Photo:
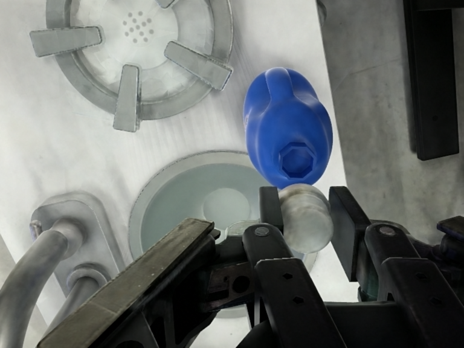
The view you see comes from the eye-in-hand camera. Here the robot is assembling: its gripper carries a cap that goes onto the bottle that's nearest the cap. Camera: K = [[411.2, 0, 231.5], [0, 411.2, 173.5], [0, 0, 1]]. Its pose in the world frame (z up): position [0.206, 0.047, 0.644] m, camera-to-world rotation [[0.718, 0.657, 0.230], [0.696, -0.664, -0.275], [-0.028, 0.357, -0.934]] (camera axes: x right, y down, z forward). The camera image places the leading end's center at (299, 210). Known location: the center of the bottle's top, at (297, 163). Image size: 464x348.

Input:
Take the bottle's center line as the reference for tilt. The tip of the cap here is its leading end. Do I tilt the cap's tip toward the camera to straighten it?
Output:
Yes.
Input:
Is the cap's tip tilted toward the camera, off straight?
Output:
No.
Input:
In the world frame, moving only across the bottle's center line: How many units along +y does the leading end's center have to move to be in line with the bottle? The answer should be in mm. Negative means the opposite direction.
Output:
8
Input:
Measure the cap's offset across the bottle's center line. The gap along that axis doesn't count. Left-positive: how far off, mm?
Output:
6 mm
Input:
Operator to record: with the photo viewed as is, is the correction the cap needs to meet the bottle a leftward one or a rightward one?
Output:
Rightward
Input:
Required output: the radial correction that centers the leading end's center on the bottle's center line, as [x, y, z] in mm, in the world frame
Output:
[-2.2, 7.7, 0.0]
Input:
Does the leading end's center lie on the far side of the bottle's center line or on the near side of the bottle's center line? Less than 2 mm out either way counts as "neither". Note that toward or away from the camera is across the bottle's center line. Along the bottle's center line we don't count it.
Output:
far side
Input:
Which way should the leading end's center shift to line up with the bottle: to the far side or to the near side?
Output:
near side
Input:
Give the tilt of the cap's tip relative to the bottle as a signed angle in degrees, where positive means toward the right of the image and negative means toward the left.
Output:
-3°
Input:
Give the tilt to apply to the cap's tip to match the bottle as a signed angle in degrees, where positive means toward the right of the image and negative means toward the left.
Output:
+3°
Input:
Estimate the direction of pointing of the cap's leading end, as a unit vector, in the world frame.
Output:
[0.09, -0.10, -0.99]
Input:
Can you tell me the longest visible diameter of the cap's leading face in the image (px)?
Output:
58 px
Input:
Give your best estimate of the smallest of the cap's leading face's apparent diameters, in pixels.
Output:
54 px
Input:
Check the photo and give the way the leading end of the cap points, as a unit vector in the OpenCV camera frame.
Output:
[0.02, -0.23, 0.97]
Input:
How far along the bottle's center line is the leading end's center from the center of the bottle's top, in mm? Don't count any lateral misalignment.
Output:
40 mm
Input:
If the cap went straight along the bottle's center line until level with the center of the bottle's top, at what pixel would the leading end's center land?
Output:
(289, 176)
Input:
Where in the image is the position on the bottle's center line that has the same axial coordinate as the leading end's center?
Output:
(309, 195)
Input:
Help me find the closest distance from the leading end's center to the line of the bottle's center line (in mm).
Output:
8 mm
